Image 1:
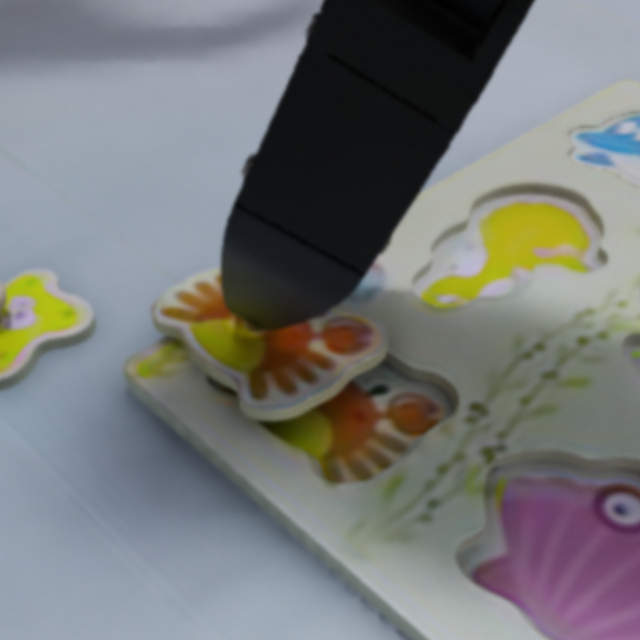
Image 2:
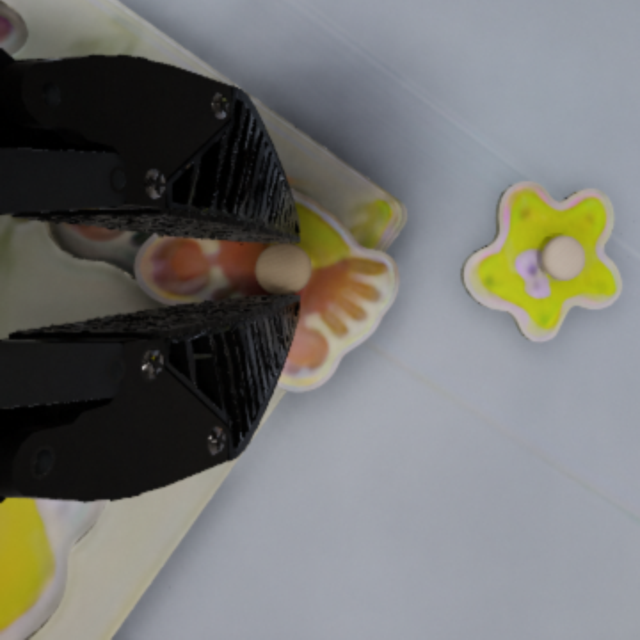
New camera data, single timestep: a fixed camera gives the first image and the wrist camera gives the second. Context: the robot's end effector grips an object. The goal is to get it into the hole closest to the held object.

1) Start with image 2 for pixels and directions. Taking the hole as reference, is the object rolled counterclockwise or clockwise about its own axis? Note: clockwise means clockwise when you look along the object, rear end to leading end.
clockwise
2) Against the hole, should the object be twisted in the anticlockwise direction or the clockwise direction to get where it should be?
anticlockwise
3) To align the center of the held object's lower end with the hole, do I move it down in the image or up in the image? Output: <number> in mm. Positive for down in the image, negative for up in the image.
-12.8
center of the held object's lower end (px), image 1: (268, 332)
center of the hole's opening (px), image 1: (330, 383)
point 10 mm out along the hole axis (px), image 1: (330, 353)
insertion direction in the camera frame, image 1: [0.03, 0.62, 0.78]
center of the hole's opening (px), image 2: (192, 223)
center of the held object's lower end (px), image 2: (273, 273)
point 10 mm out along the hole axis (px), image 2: (189, 221)
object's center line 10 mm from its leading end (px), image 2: (274, 273)
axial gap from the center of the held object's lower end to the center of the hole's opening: 2.7 mm
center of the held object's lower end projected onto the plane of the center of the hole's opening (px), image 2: (273, 272)
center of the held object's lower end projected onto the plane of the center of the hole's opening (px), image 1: (269, 340)
